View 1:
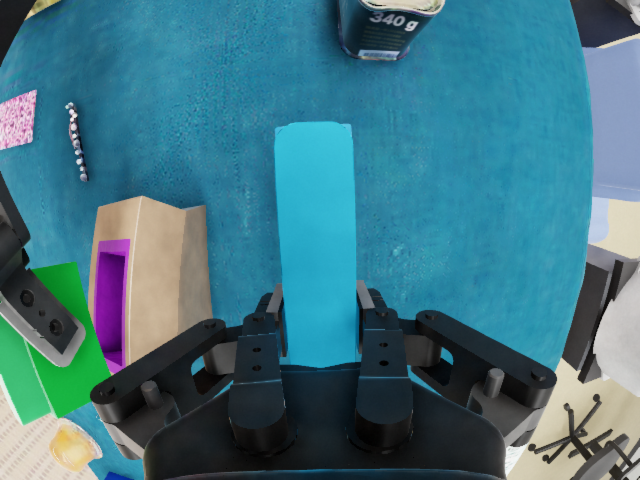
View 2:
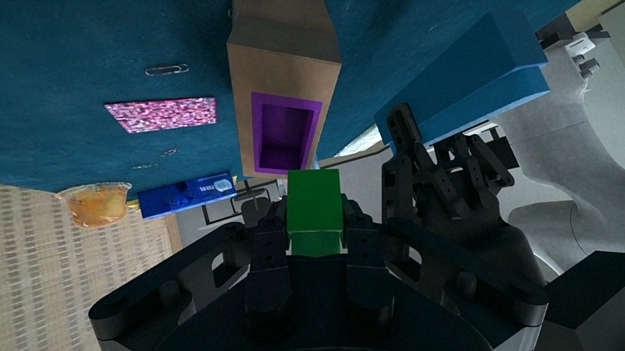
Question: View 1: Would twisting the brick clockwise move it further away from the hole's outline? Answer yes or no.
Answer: No
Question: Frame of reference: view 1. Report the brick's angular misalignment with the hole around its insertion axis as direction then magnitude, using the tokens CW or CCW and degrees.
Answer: CCW 11.8
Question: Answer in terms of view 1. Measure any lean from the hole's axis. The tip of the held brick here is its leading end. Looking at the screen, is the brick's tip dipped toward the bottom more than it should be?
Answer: No
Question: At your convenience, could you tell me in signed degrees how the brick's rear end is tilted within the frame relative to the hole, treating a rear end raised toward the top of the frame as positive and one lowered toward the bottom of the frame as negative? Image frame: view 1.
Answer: -16.0°
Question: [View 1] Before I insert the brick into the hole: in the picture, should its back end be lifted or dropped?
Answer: Lifted
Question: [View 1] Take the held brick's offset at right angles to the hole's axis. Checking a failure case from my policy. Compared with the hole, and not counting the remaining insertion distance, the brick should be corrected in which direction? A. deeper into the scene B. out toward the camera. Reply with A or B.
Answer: A
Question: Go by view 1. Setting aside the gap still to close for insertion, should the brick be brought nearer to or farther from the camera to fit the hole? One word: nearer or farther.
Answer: farther
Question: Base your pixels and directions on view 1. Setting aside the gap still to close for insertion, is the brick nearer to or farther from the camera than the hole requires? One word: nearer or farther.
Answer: nearer
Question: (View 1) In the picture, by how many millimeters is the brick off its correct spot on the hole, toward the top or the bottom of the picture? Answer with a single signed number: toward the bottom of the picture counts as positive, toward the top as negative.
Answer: +12.0 mm
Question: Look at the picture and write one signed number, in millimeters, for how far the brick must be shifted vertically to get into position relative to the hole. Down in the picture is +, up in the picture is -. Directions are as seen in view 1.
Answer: -12.0 mm
